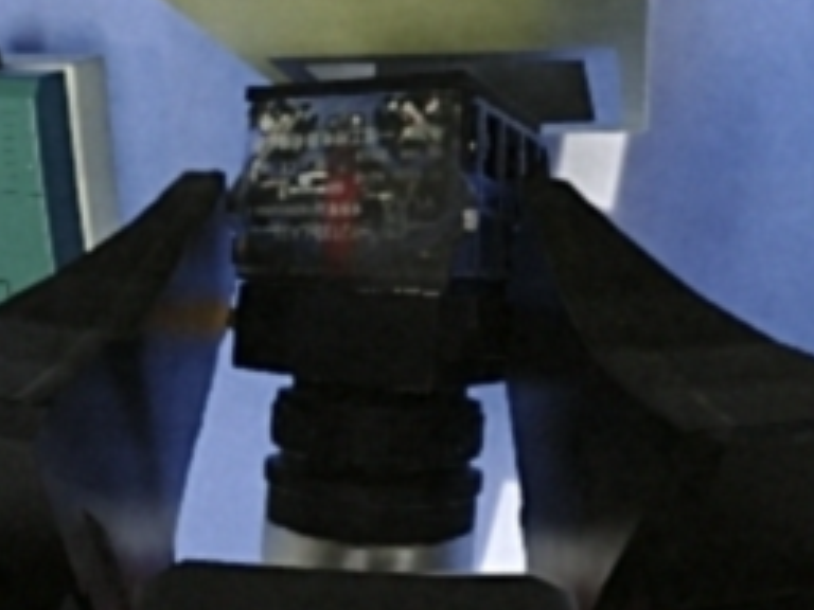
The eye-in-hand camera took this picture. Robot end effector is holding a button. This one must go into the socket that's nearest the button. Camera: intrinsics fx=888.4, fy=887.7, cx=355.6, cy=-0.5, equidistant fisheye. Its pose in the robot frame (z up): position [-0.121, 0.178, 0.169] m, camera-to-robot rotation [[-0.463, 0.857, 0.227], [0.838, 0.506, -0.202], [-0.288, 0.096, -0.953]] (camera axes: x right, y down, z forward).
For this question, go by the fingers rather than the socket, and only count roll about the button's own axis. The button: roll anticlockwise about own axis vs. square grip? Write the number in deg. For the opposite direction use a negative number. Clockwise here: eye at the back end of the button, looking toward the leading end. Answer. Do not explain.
28
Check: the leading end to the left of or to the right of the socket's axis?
Left
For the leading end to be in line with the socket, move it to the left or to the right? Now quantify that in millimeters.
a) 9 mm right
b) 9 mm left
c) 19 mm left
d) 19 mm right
a
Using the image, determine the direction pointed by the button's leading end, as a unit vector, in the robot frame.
[-0.76, -0.48, -0.44]
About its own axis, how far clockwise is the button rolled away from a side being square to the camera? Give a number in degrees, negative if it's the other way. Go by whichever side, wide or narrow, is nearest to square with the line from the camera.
-28
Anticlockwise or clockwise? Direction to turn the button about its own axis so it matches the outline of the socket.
Clockwise
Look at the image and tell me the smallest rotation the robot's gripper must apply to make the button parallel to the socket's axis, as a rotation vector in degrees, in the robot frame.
[1, -1, 0]
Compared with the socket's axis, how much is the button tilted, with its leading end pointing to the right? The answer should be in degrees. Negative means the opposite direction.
0
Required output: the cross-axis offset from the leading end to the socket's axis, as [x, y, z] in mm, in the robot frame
[-3.8, 7.9, -1.9]
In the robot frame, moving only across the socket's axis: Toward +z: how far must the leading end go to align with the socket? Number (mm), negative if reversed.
-2
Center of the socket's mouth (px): [462, 97]
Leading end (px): [399, 105]
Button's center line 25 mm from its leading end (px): [388, 278]
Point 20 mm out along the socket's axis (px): [454, 234]
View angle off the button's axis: 76°
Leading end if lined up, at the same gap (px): [461, 108]
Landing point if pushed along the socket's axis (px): [400, 93]
